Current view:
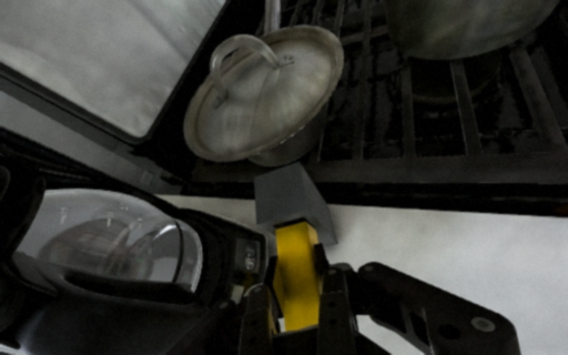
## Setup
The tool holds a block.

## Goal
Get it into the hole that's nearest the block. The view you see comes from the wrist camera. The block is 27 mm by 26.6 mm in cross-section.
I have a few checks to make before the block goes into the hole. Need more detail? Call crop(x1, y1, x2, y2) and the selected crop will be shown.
crop(240, 190, 390, 340)
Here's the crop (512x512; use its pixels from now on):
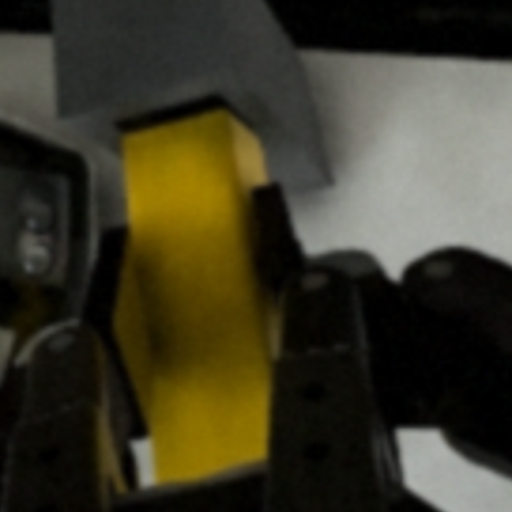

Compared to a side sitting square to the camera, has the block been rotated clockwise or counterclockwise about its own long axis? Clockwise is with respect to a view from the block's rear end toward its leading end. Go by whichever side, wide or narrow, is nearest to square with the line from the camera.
counterclockwise

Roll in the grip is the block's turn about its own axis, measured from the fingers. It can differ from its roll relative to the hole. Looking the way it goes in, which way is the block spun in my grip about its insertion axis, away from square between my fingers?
Counterclockwise

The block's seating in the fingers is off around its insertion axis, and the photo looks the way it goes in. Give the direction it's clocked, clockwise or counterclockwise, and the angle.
counterclockwise, 11.3°

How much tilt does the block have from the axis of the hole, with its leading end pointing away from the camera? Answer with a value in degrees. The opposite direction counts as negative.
-0.1

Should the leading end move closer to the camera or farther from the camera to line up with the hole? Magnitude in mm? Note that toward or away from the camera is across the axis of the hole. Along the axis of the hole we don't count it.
Hard to tell from this view: probably between 7.0 mm closer and 5.0 mm farther. I'd look again from closer, or from another side.

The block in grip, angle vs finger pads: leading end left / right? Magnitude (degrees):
4.3 degrees right
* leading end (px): (192, 137)
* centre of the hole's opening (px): (184, 125)
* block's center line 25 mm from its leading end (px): (208, 244)
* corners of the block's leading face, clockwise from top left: (119, 134), (225, 105), (259, 139), (164, 163)
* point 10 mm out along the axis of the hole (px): (190, 166)
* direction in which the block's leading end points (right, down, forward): [-0.12, -0.83, 0.55]
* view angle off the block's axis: 70.4 degrees
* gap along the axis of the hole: 2.4 mm
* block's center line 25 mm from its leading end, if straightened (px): (208, 244)
